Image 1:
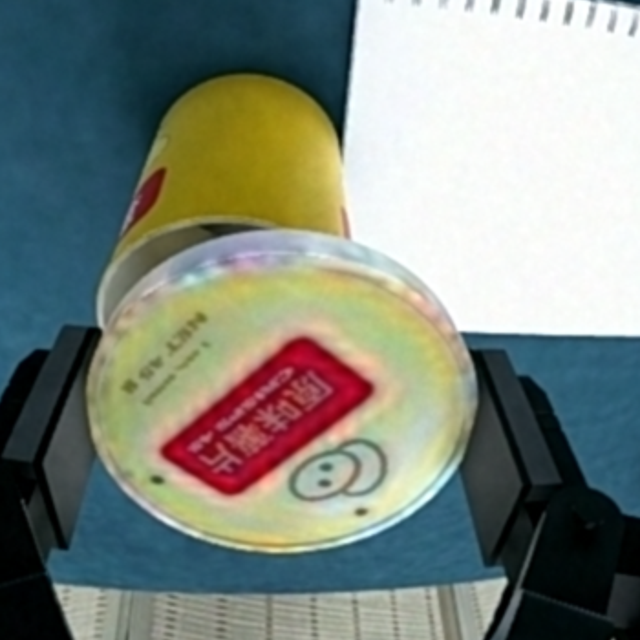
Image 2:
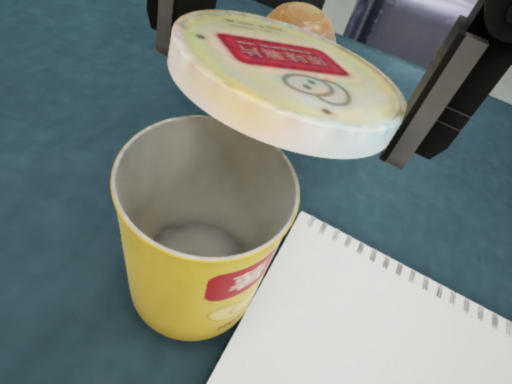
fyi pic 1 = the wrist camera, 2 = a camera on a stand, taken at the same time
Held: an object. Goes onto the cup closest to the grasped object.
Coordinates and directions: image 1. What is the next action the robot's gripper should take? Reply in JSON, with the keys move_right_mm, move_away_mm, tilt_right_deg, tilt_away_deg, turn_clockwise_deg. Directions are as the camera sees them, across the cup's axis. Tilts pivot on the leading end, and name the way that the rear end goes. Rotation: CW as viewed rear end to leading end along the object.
{"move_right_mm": -11.7, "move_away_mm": 16.9, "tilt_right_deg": 0, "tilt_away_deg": 12, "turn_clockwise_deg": 0}
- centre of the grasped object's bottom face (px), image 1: x=281, y=401
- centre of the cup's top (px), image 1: x=230, y=330
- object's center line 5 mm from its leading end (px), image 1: x=282, y=418
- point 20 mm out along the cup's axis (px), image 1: x=225, y=392
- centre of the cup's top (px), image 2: x=210, y=177
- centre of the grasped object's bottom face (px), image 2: x=284, y=86
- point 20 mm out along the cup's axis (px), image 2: x=217, y=136
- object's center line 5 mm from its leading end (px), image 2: x=290, y=71
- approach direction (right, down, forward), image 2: [-0.20, 0.61, 0.77]
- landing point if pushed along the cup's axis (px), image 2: x=260, y=164
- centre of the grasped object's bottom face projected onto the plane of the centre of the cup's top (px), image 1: x=282, y=280
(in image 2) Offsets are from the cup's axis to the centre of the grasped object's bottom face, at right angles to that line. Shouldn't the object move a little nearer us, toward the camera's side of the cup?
Yes
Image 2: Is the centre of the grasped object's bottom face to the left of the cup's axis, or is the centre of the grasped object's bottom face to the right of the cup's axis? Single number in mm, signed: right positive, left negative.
+17
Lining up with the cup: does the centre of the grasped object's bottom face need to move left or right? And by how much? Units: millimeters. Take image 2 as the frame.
17 mm left
